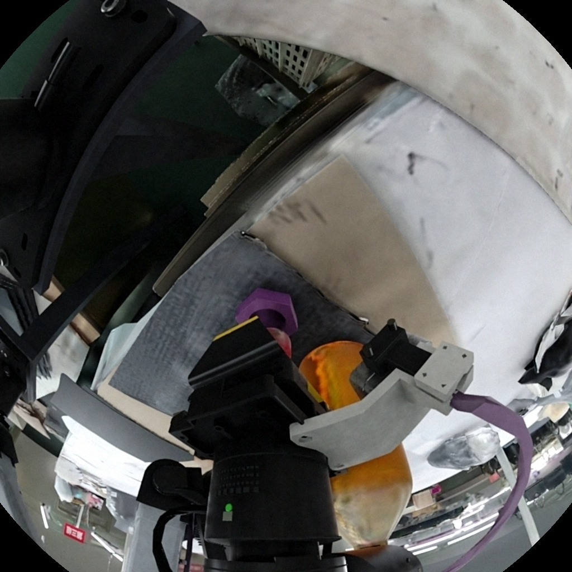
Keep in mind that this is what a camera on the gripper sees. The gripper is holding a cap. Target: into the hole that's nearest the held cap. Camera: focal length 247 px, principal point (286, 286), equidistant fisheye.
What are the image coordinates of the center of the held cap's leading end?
(270, 343)
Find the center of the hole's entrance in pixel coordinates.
(267, 324)
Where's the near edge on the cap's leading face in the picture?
(271, 326)
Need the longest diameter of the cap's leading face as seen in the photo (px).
40
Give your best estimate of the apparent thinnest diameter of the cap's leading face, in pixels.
31
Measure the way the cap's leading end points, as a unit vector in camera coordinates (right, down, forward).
[-0.03, -0.42, 0.91]
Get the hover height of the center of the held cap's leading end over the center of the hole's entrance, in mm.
25
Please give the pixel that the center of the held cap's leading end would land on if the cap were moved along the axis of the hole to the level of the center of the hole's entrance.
(271, 323)
